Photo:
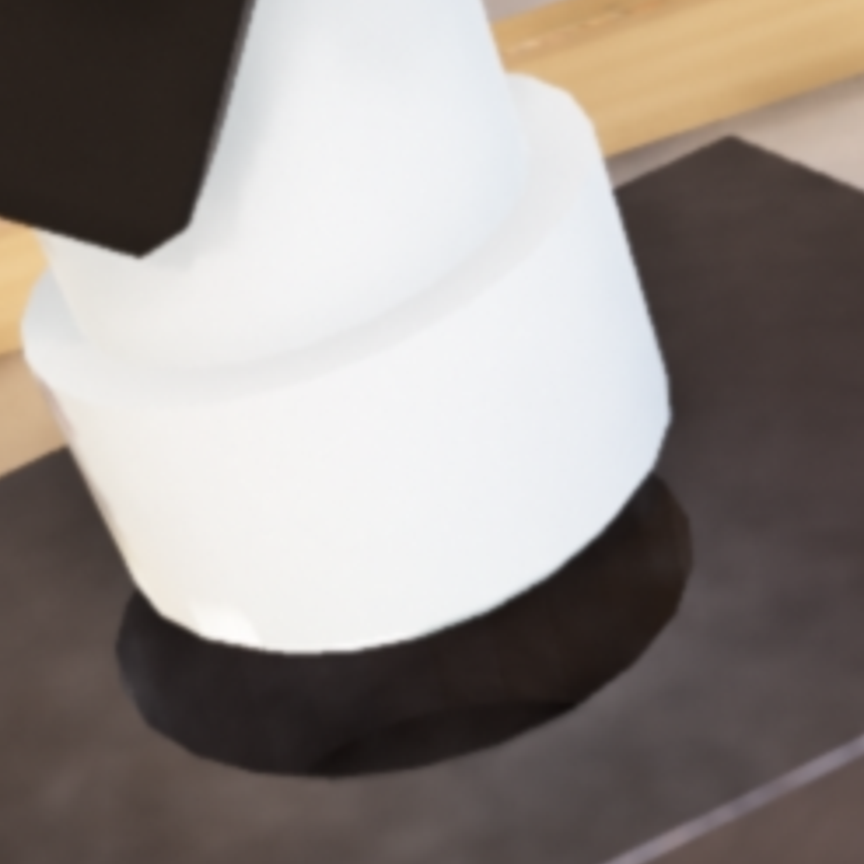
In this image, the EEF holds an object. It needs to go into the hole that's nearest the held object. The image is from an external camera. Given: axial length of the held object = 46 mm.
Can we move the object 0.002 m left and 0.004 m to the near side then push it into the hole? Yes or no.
No. Swing the object's upper end 5 degrees right, pivoting on its bottom. Then make that move, and guide it straight in.

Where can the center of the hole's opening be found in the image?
x=391, y=586

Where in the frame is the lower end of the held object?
x=395, y=486

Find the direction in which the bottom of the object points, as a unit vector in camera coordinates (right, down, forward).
[0.40, 0.72, 0.57]

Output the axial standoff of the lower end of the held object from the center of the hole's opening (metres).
0.005

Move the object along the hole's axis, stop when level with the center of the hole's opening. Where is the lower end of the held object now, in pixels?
x=411, y=545

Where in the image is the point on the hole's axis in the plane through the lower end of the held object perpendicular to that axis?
x=375, y=527
